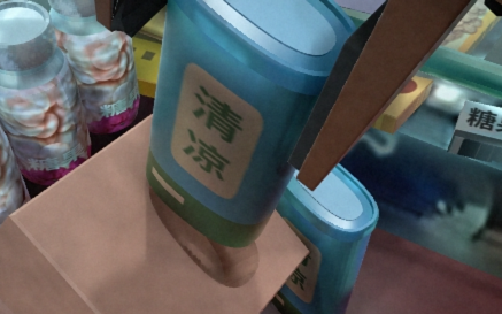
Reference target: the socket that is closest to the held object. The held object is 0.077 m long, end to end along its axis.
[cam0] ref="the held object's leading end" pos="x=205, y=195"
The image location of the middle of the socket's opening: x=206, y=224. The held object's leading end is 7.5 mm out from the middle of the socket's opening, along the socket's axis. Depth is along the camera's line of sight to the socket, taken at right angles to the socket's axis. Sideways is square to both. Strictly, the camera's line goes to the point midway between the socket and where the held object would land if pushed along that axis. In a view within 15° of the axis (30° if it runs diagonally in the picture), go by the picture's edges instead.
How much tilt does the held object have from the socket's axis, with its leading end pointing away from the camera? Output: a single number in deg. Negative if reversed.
17

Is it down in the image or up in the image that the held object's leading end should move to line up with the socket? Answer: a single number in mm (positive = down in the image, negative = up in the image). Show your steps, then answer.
Leading end at x=205, y=195, socket at x=206, y=224
Gap along the axis ≈ 7.5 mm
Pushed straight in, it lands at x=192, y=204
Its miss has a component of 23.9 px up in the image
Scale that way ≈ 3.37 px/mm
Offset = 23.9 / 3.37 = 7.1 mm
Answer: 7.1

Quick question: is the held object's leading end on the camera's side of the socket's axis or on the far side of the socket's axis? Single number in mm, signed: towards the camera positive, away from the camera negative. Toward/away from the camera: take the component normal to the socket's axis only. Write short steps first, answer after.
Leading end at x=205, y=195, socket at x=206, y=224
Gap along the axis ≈ 7.5 mm
Pushed straight in, it lands at x=192, y=204
Its miss has a component of 0.0 px towards the camera
Scale that way ≈ 2.63 px/mm
Offset = 0.0 / 2.63 = 0.0 mm
Answer: 0.0

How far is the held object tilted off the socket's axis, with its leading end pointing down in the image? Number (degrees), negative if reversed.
16

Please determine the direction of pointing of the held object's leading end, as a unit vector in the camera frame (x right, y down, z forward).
[-0.19, 0.42, 0.89]

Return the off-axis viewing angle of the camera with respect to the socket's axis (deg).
39

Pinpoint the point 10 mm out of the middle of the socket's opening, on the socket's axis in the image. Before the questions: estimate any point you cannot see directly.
x=224, y=212

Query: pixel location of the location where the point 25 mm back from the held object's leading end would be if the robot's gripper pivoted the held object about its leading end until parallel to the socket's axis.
x=256, y=158
